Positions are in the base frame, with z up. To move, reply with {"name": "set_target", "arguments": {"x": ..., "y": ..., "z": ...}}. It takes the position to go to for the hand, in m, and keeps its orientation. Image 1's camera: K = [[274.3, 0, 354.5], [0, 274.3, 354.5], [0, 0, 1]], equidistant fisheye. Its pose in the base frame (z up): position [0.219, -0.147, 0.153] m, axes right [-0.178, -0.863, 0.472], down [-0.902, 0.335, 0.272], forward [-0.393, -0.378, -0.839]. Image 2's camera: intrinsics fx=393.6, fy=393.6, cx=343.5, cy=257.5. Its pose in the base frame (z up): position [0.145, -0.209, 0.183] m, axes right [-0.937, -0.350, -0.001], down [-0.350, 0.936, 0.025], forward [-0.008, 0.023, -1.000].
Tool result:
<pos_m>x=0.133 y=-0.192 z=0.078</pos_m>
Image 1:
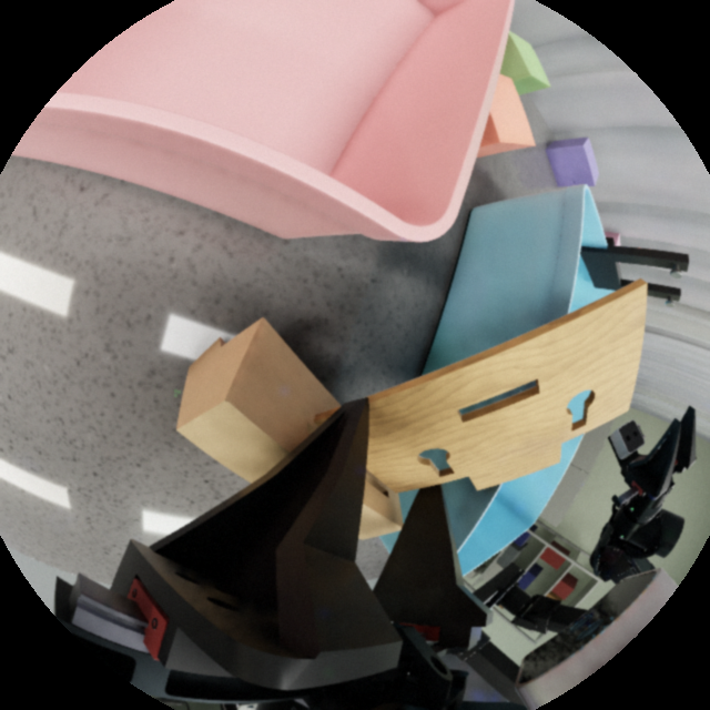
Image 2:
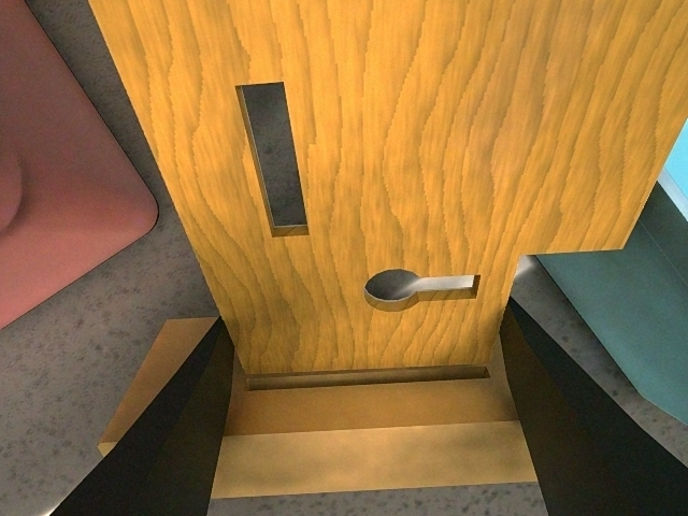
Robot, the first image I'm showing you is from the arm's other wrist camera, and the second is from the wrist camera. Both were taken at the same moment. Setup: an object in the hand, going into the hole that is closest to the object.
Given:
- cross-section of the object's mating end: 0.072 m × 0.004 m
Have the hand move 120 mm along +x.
{"name": "set_target", "arguments": {"x": 0.253, "y": -0.192, "z": 0.078}}
